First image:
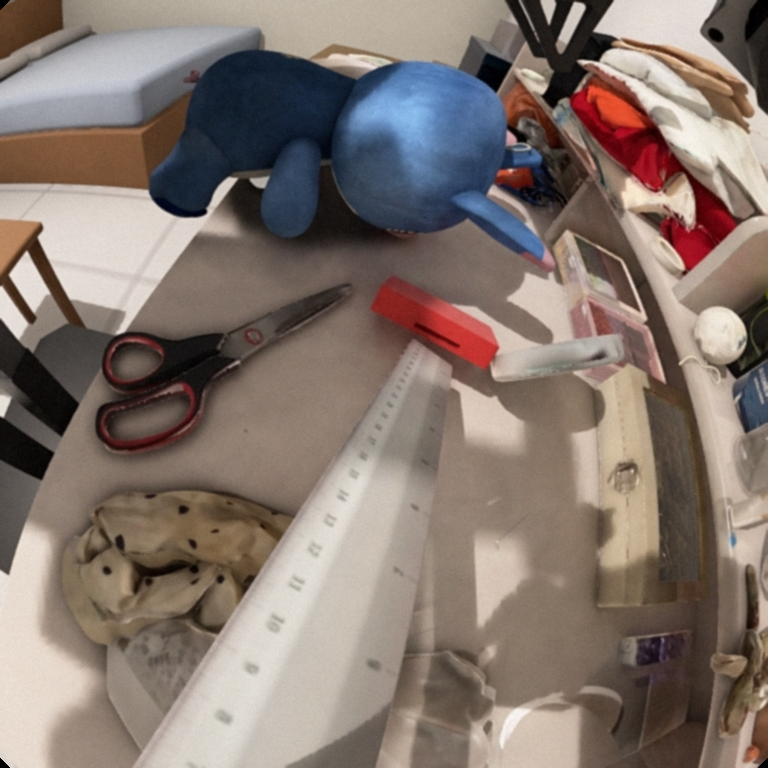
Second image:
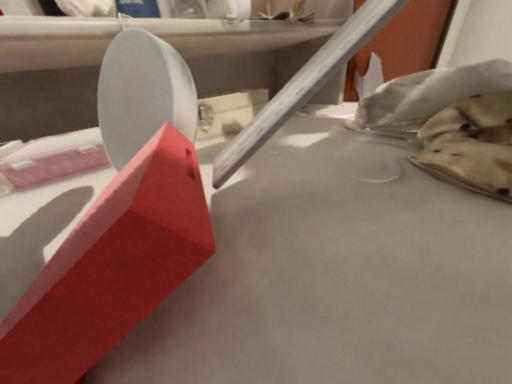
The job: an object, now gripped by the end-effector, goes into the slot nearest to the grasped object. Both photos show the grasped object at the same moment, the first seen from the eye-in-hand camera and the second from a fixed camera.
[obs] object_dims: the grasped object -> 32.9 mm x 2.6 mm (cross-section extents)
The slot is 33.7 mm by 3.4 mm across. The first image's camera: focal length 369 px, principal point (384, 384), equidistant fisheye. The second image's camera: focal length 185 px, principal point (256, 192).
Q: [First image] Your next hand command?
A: Swing the object's back end 3.3° right and 4.4° to the far side, pivoting on its leading end. Twist it 6.8° counterclockwise, as seen from its back end. Shift the object 2.4 mm right and 12.0 mm to the near side. Then push it straight in.
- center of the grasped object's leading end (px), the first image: (431, 353)
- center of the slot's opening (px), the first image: (437, 335)
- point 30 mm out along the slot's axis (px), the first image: (436, 350)
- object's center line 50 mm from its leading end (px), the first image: (423, 376)
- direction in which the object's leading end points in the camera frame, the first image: [0.21, -0.33, 0.92]
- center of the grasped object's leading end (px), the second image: (214, 173)
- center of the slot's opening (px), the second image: (189, 161)
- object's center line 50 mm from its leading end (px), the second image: (298, 88)
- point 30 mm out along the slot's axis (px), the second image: (242, 107)
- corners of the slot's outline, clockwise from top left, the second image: (185, 147), (191, 152), (195, 181), (187, 175)
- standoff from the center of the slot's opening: 2.1 mm
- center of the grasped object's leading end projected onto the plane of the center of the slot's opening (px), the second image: (210, 176)
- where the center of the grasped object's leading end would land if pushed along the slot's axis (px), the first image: (431, 352)

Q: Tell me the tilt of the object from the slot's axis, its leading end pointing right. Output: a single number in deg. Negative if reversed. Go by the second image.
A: 1.2

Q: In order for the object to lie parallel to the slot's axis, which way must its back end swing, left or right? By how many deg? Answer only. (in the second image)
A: right, 1.2°

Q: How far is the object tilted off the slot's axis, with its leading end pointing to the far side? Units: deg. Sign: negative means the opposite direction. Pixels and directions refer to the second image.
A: 5.3
